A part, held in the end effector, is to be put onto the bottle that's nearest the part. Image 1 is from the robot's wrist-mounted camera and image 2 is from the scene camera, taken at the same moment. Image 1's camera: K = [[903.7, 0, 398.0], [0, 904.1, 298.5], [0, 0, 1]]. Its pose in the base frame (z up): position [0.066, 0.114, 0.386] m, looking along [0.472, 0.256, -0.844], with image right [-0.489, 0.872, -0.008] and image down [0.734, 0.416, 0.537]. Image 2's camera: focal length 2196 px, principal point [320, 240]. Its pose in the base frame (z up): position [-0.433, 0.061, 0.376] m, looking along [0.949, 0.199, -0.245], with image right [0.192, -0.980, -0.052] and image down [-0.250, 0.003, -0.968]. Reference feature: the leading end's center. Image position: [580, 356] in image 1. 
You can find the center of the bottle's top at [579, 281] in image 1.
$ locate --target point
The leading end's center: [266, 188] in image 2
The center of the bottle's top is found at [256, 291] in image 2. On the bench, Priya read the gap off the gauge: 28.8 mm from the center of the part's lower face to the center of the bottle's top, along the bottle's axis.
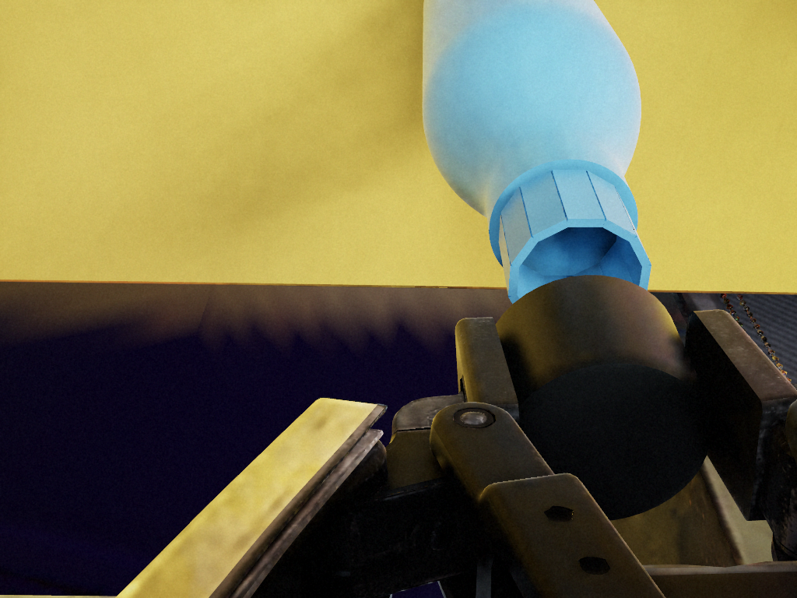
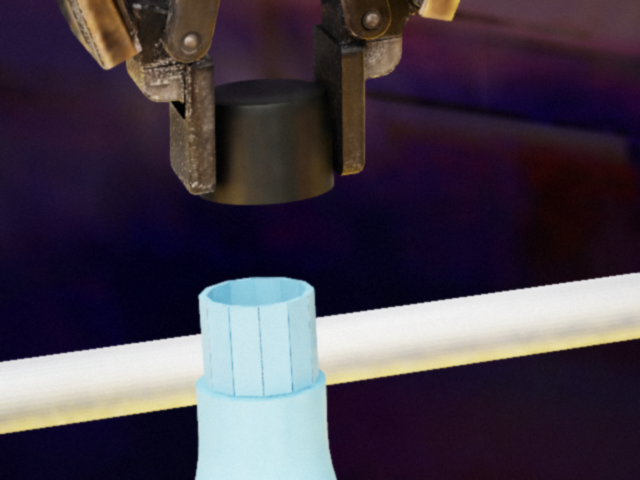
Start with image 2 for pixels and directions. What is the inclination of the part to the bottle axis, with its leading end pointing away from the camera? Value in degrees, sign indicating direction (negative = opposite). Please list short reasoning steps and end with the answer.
Leading end at [266, 188]
20 mm back along its center line: [261, 117]
If it were straight, that would be at [261, 117]
The difference has a component of 0.1 px towards the camera
At about 0.69 px/mm, that's 0.1 / 0.69 = 0.1 mm
Its back end leans asin(0.1 / 20) = 0° that way
Answer: 0

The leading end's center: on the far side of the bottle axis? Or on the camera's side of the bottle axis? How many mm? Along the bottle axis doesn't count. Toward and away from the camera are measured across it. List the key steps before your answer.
Image 2: leading end at [266, 188], bottle at [256, 291]
Image 1: leading end at [580, 356], bottle at [579, 281]
Let g be the gap along the axis, d the offset away from image 2's camera, and s the offset to the right in image 2
s ≈ 4.4 mm
In image 2 it looks 28.0 mm out along the axis: 0.96 g + 0.27 d = 28.0
In image 1 it looks -4.1 mm across the axis (right is positive): -0.59 d - 0.81 s = -4.1
Solving: g = 28.9 mm, d = 0.9 mm
Answer: far side, 0.9 mm

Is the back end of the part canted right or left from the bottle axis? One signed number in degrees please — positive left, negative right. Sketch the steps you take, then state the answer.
Leading end at [266, 188]
20 mm back along its center line: [261, 117]
If it were straight, that would be at [261, 117]
The difference has a component of 0.7 px left
At about 3.67 px/mm, that's 0.7 / 3.67 = 0.2 mm
Its back end leans asin(0.2 / 20) = 1° that way, so its leading end points right
Answer: 1
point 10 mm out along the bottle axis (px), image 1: [586, 305]
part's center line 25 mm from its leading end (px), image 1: [605, 441]
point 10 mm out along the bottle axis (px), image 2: [254, 256]
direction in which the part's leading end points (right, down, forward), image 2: [0.06, 0.97, 0.25]
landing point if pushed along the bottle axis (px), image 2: [272, 289]
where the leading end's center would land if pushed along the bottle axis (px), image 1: [559, 280]
